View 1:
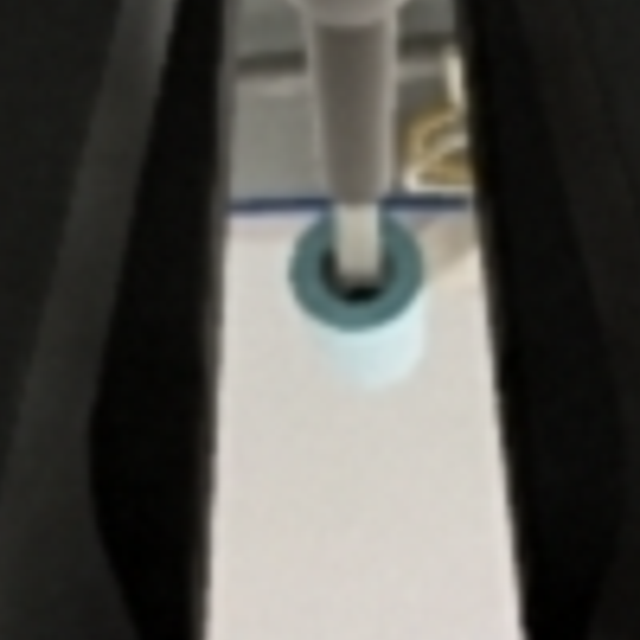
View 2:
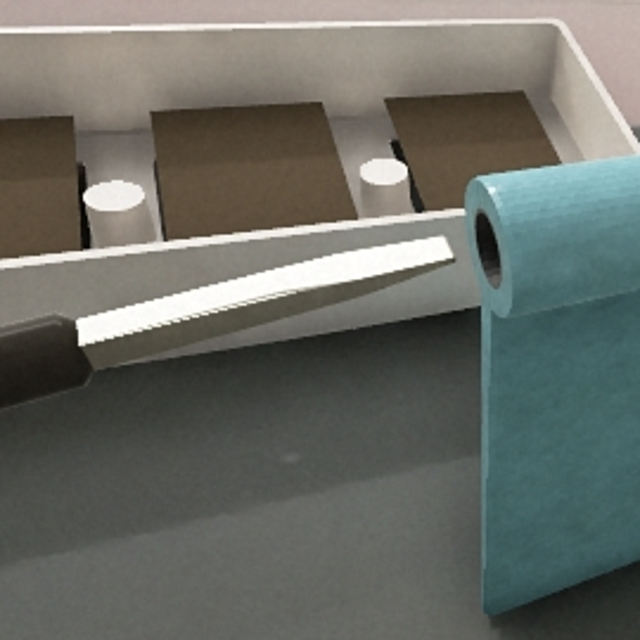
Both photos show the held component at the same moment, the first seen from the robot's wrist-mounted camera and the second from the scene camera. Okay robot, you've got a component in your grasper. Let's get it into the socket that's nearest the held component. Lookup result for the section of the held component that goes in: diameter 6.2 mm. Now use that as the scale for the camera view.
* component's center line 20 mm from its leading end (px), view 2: (202, 314)
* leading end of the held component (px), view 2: (451, 248)
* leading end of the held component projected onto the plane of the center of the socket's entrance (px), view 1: (359, 274)
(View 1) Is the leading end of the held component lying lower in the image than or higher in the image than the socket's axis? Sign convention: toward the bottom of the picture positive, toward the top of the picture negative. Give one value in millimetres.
0.6
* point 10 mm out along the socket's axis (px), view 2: (372, 269)
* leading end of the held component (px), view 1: (358, 270)
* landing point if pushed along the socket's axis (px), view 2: (486, 242)
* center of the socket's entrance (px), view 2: (487, 248)
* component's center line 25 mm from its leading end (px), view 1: (355, 191)
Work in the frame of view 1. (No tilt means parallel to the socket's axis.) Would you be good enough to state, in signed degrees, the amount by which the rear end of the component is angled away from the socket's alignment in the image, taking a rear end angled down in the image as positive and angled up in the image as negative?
-8°
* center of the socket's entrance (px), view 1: (356, 269)
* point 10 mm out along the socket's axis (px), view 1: (353, 253)
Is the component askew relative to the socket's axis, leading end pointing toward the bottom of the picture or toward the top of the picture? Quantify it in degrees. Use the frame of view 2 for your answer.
5 deg up
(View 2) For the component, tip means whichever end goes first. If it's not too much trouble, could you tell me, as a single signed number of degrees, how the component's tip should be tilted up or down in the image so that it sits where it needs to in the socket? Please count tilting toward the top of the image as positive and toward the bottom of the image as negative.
-5°
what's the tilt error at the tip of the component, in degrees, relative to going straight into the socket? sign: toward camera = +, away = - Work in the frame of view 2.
+6°
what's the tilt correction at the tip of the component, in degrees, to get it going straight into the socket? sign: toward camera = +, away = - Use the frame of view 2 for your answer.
-6°
